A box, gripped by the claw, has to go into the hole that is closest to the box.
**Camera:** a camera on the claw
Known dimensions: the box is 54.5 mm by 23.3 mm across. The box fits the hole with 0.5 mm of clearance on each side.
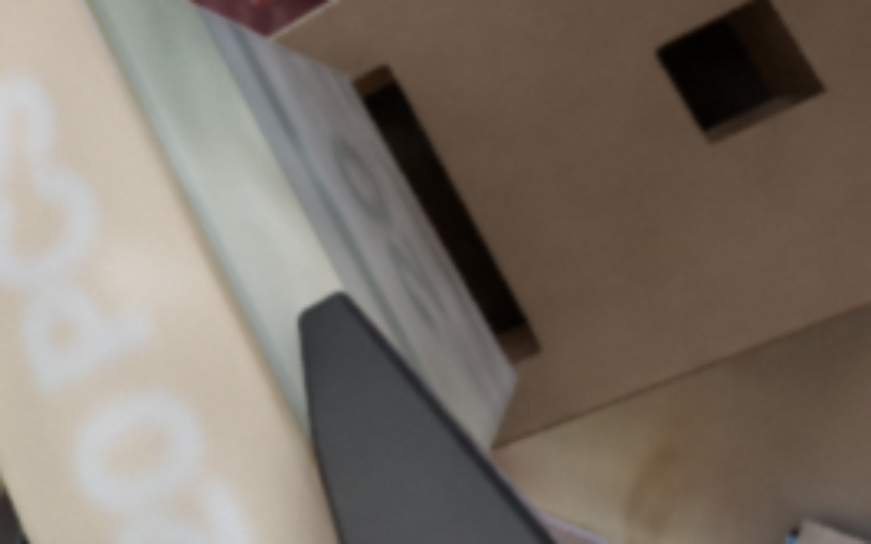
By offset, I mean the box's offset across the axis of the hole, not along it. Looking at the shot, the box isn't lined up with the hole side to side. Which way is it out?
Left
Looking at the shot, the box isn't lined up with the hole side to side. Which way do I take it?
Right
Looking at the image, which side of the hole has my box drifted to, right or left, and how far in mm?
Left, 3 mm
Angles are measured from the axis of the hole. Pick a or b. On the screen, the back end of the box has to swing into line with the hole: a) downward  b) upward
a
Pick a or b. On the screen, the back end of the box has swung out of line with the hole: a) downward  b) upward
b
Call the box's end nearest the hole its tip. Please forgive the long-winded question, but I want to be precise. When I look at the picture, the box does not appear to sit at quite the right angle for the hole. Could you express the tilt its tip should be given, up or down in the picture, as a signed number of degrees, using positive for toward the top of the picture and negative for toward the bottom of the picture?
+3.7°
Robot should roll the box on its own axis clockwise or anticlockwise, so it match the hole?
clockwise
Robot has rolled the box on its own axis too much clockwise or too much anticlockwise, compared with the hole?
anticlockwise
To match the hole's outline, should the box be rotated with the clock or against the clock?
with
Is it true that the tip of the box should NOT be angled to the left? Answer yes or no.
no
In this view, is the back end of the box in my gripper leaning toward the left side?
Yes
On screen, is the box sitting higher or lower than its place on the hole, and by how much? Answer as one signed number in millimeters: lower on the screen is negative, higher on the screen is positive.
-2 mm
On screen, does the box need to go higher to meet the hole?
Yes
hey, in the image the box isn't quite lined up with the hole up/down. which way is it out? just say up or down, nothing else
down
